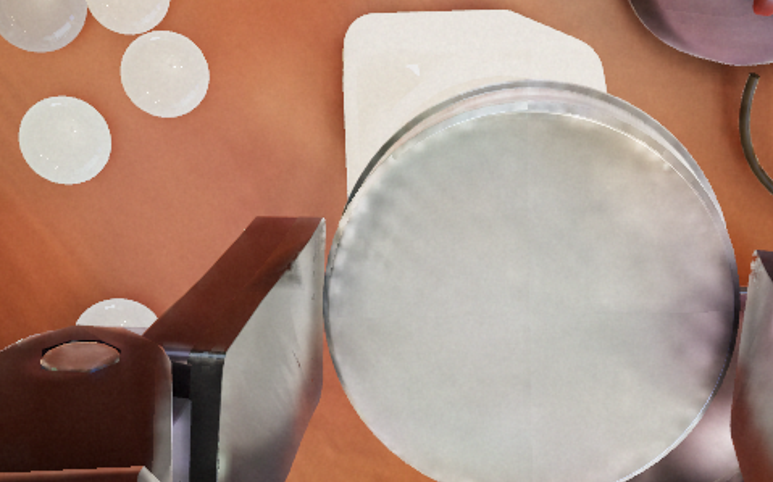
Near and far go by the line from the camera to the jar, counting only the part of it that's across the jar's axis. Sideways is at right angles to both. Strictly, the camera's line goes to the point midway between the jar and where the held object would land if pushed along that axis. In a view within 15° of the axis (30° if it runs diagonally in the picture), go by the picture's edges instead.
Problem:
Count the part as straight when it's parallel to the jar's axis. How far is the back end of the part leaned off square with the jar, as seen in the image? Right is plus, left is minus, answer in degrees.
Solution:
-9°
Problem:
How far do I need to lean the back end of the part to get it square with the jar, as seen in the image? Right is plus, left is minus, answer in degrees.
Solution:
9°
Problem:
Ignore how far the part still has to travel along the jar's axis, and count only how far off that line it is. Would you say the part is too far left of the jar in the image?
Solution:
Yes
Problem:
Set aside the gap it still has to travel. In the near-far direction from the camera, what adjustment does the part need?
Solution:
Move it farther from the camera.
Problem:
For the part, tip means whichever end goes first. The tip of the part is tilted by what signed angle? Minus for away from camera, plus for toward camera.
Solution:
-5°
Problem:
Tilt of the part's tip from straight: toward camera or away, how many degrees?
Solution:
Away, 5°
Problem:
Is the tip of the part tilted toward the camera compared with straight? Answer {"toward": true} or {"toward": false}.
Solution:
{"toward": false}
